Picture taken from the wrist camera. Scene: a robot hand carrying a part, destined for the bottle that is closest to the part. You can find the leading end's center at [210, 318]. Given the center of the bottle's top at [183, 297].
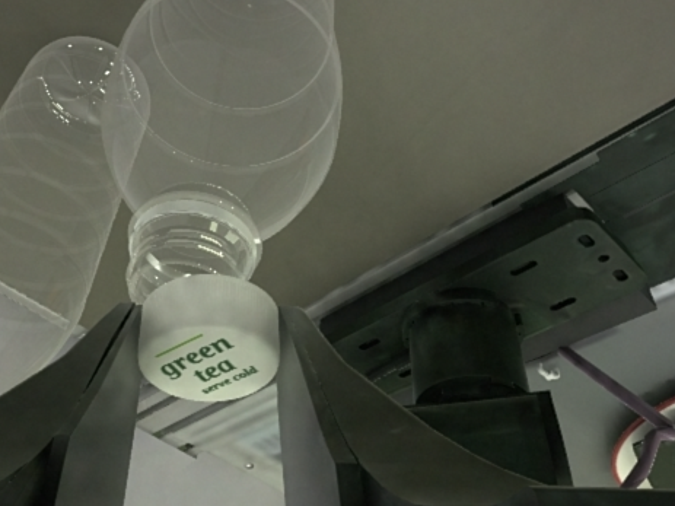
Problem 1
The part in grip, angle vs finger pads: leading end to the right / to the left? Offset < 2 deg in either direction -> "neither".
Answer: neither

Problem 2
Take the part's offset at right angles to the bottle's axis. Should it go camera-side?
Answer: Yes.

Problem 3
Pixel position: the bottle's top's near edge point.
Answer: [189, 260]

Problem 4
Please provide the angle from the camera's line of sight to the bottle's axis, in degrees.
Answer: 51 deg

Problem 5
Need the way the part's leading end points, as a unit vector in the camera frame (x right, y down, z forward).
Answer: [0.00, -0.72, 0.70]

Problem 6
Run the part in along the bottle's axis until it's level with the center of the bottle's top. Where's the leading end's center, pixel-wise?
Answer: [212, 307]
